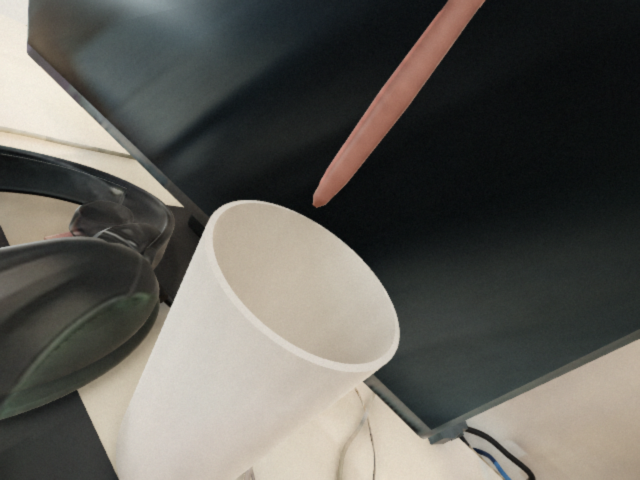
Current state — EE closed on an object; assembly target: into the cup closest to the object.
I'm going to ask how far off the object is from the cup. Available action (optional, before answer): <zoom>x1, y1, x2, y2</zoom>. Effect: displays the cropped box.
<zoom>70, 90, 460, 480</zoom>
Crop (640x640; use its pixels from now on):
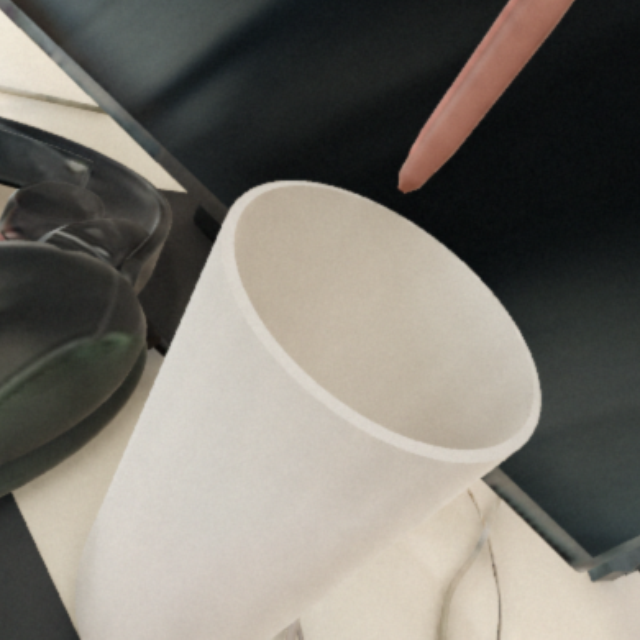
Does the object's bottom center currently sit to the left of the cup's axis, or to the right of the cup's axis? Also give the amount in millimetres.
12 mm left
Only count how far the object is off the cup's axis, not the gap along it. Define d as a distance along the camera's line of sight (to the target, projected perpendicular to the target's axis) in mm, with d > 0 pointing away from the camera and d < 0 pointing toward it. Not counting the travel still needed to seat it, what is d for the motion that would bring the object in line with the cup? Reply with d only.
-15
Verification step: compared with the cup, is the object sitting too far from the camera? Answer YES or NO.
YES
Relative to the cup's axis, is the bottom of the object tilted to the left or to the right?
Left
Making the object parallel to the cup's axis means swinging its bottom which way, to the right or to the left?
Right
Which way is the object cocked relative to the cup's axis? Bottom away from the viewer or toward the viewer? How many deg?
9° toward
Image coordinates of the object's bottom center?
(401, 190)
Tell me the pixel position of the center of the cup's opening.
(400, 284)
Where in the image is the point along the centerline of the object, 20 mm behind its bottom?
(454, 119)
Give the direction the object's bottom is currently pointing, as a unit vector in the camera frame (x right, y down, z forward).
[-0.60, 0.77, 0.23]
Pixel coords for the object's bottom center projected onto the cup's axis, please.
(434, 239)
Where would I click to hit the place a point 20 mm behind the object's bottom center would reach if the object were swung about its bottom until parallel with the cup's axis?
(450, 116)
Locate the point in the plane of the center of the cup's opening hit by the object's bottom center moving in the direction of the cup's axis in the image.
(374, 231)
